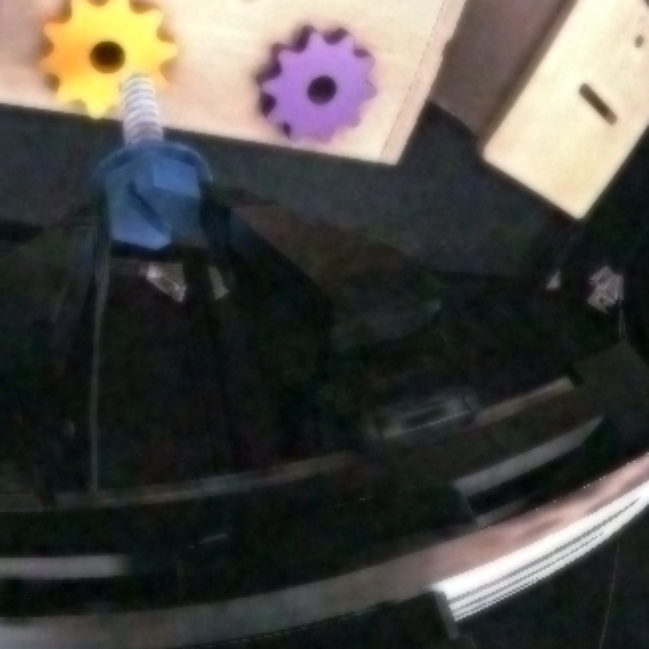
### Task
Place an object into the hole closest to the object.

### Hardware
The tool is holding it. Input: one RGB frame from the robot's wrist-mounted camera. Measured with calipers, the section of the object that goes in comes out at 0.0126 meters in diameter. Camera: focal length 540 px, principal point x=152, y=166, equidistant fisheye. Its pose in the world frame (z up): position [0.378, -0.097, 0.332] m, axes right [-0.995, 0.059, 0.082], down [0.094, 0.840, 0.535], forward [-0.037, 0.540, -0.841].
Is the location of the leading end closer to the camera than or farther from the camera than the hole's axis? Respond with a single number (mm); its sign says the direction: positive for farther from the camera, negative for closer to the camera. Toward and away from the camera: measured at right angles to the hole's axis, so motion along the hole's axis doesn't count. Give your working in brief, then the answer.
Leading end at x=134, y=83, hole at x=107, y=57
Gap along the axis ≈ 24.2 mm
Pushed straight in, it lands at x=131, y=58
Its miss has a component of 2.6 px farther from the camera
Scale that way ≈ 2.44 px/mm
Offset = 2.6 / 2.44 = 1.1 mm
Answer: +1.1
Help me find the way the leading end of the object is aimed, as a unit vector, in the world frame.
[0.01, -0.24, -0.97]
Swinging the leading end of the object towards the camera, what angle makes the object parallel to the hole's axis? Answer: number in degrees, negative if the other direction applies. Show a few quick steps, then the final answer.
If it were straight, the object would be seen about 24° from end-on
It's seen about 37° from end-on
Its tail end leans 37 - 24 = 13° farther from the camera, so its leading end points closer to the camera
Answer: -13
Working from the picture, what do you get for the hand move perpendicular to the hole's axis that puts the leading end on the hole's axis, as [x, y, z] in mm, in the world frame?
[9.1, -1.2, 0.0]
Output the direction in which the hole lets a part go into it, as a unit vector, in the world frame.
[0.00, 0.00, -1.00]
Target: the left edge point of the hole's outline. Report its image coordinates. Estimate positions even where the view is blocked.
x=89, y=59
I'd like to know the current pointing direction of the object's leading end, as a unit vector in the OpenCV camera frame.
[-0.10, -0.72, 0.69]
